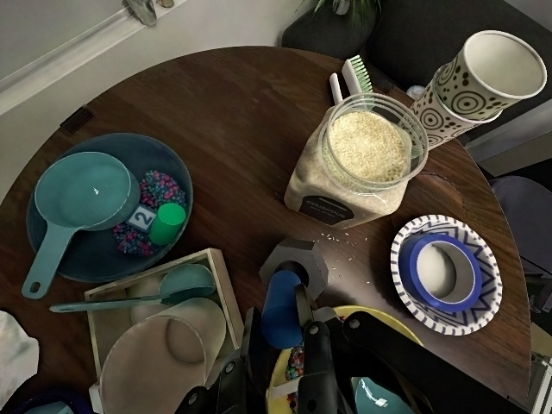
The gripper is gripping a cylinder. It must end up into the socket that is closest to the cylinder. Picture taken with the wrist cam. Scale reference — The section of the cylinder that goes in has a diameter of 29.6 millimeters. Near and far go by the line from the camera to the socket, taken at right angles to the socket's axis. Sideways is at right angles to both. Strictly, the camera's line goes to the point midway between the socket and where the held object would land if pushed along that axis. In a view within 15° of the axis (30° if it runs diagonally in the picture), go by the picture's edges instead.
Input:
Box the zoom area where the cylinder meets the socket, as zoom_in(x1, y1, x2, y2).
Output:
zoom_in(210, 240, 320, 350)
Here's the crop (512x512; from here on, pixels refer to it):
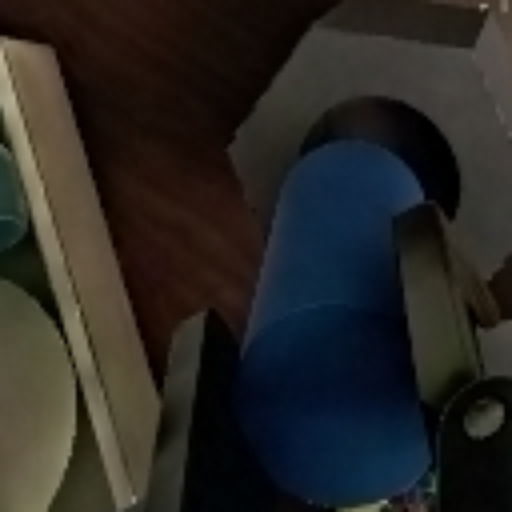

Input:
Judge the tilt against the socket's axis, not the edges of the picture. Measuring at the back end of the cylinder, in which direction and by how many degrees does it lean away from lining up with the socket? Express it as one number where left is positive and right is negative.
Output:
-11°

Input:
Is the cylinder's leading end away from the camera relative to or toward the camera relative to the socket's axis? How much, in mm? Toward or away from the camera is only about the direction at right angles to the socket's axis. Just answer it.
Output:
away, 5 mm

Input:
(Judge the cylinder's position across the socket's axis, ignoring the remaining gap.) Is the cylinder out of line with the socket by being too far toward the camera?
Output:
No

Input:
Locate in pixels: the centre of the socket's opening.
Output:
(377,178)

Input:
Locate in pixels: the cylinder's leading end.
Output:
(352,210)

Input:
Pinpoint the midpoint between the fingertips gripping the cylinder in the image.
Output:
(332,312)

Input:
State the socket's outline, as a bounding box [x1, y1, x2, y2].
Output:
[297, 95, 460, 260]

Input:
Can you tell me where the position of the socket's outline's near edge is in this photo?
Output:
(416,109)

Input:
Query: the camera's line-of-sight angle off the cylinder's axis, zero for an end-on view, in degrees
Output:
25°

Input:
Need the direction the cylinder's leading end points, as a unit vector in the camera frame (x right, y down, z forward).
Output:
[0.08, -0.06, 0.99]

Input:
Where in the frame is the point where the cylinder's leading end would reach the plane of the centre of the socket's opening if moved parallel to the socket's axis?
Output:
(360,196)
